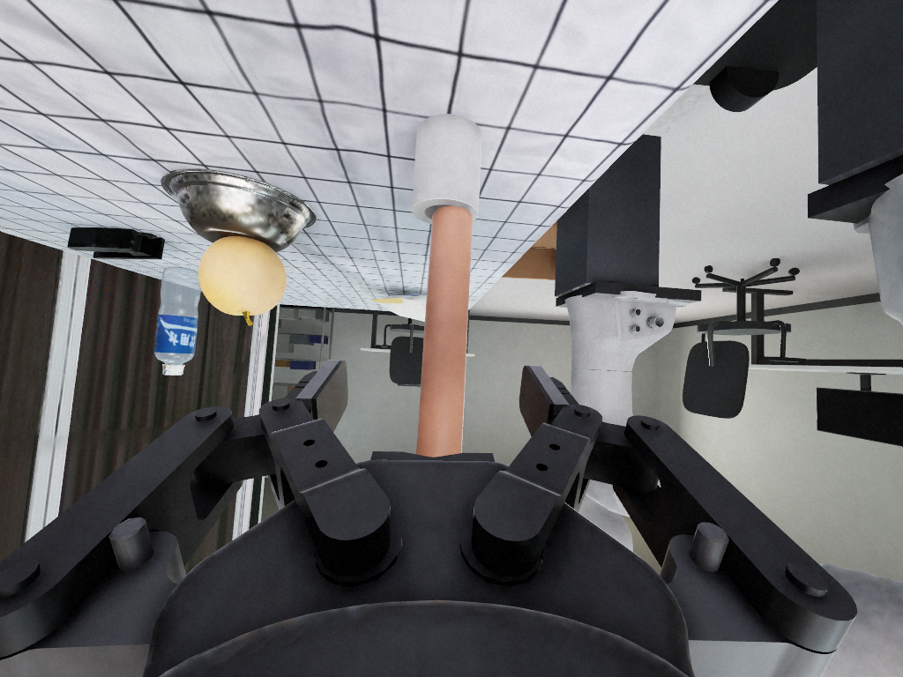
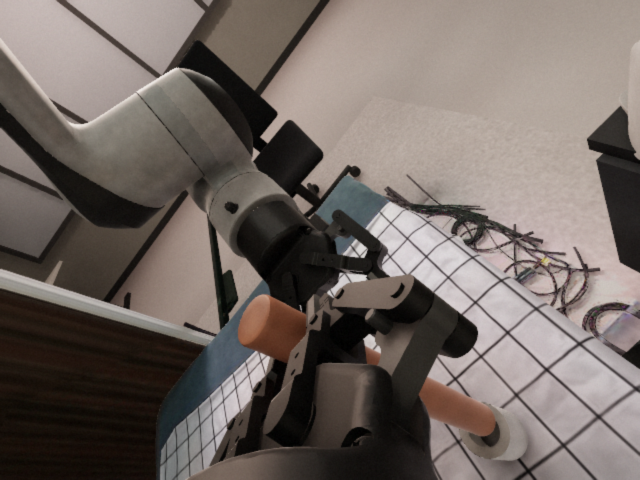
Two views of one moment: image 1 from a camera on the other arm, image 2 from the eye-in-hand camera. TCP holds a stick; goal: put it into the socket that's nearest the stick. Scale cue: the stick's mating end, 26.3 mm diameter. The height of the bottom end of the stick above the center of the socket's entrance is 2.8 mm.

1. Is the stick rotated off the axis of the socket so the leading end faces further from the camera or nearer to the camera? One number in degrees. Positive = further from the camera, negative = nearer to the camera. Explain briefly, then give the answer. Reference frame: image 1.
If it were straight, the stick would be seen about 67° from end-on
It's seen about 61° from end-on
Its back end leans 67 - 61 = 6° nearer to the camera, so its leading end points further from the camera
=> 6
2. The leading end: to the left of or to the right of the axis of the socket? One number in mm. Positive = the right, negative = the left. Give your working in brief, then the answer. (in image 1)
Leading end at [452, 215], socket at [445, 213]
Gap along the axis ≈ 2.8 mm
Pushed straight in, it lands at [453, 211]
Its miss has a component of 7.7 px to the right
Scale that way ≈ 1.54 px/mm
Offset = 7.7 / 1.54 = 5.0 mm
=> 5.0
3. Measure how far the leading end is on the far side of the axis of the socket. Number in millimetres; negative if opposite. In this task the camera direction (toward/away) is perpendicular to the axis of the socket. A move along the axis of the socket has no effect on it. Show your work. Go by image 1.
Image 1: leading end at [452, 215], socket at [445, 213]
Image 2: leading end at [480, 419], socket at [482, 429]
Let g be the gap along the axis, d the offset away from image 1's camera, and s the offset to the right in image 1
s ≈ 5.0 mm
In image 1 it looks 0.6 mm out along the axis: 0.92 g + 0.39 d = 0.6
In image 2 it looks 1.5 mm out along the axis: 0.31 g - 0.73 d - 0.61 s = 1.5
Solving: g = 2.8 mm, d = -5.0 mm
=> -5.0
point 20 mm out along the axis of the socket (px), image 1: [443, 243]
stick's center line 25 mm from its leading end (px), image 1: [450, 252]
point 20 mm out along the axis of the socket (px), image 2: [474, 427]
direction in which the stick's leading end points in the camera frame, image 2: [0.70, 0.49, 0.52]
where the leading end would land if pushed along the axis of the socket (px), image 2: [481, 419]
